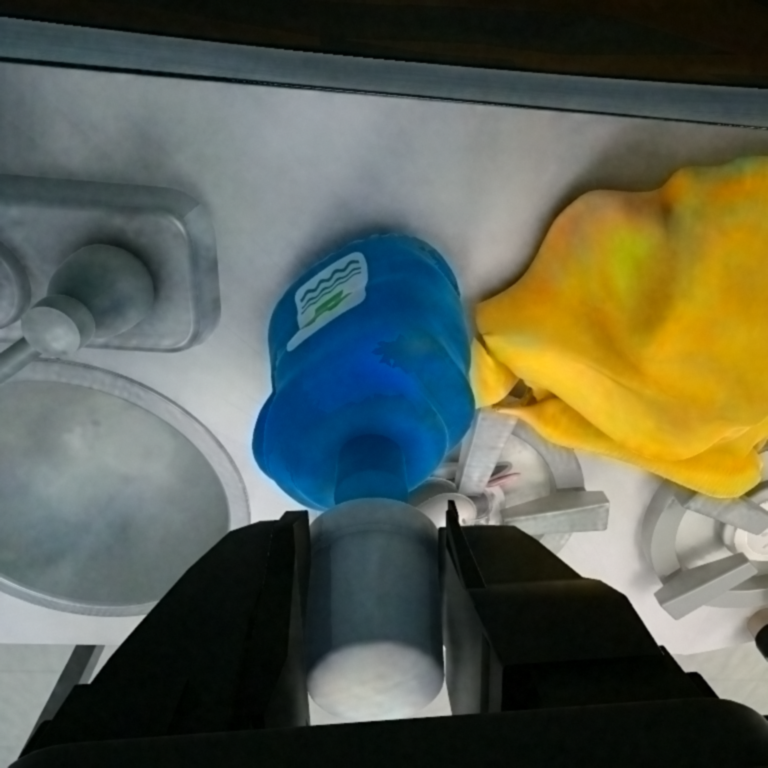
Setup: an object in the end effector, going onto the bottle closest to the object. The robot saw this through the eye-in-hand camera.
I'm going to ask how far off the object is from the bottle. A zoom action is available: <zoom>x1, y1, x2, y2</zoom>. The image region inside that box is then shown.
<zoom>230, 398, 600, 768</zoom>
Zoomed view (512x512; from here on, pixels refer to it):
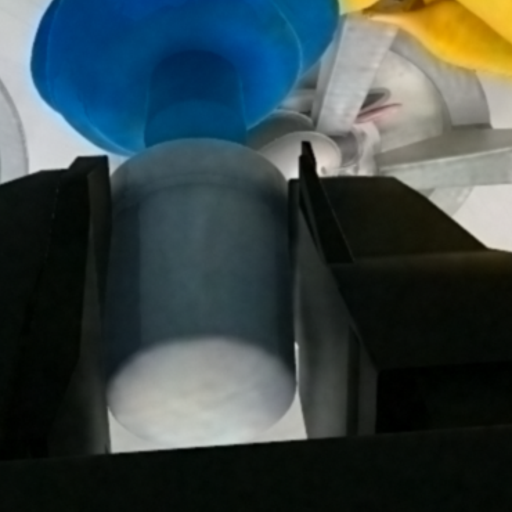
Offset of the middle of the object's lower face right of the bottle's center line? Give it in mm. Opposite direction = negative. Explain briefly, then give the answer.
Leading end at [196, 210], bottle at [195, 140]
Gap along the axis ≈ 16.1 mm
Pushed straight on, it lands at [194, 126]
Its miss has a component of 1.3 px left
Scale that way ≈ 6.8 px/mm
Offset = 1.3 / 6.8 = 0.2 mm
So: -0.2
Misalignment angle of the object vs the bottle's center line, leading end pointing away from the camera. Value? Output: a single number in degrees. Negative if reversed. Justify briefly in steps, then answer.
If it were straight, the object would be seen about 47° from end-on
It's seen about 47° from end-on
Its back end leans 47 - 47 = 0°
So: 0
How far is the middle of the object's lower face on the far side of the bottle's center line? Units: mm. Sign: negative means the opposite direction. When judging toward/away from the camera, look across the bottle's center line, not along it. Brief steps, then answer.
Leading end at [196, 210], bottle at [195, 140]
Gap along the axis ≈ 16.1 mm
Pushed straight on, it lands at [194, 126]
Its miss has a component of 14.1 px closer to the camera
Scale that way ≈ 5.2 px/mm
Offset = 14.1 / 5.2 = 2.7 mm
So: -2.7
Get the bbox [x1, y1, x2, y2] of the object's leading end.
[97, 135, 293, 277]
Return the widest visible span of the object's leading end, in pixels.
197
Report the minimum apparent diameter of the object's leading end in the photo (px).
142
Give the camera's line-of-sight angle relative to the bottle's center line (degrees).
42
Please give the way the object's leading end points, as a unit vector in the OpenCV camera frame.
[-0.04, -0.48, 0.88]
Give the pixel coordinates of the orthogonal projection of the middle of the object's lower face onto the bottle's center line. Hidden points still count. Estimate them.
[197, 225]
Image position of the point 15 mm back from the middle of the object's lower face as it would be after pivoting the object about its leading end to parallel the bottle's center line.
[198, 317]
